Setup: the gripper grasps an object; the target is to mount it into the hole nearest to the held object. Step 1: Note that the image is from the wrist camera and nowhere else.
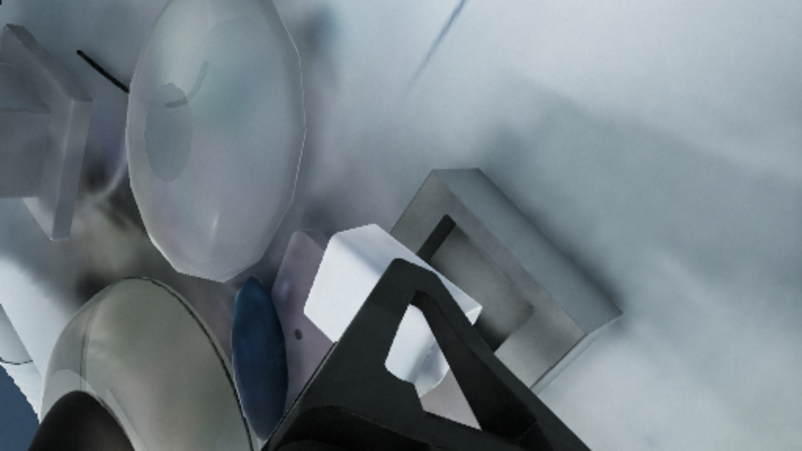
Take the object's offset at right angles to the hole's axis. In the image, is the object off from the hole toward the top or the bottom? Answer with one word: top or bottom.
top
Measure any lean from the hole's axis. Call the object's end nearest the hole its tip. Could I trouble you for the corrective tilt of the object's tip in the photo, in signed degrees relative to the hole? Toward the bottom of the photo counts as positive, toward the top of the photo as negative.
+5°
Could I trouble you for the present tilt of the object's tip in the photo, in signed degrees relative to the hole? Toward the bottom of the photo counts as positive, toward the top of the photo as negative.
-5°
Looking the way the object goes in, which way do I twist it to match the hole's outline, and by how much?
Clockwise, 10°
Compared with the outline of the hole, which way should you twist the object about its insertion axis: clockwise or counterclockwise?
Twist it clockwise.
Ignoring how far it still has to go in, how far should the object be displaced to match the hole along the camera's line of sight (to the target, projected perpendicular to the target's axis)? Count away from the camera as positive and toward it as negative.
-3 mm
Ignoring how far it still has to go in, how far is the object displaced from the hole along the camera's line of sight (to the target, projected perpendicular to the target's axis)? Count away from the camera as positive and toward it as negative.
+3 mm
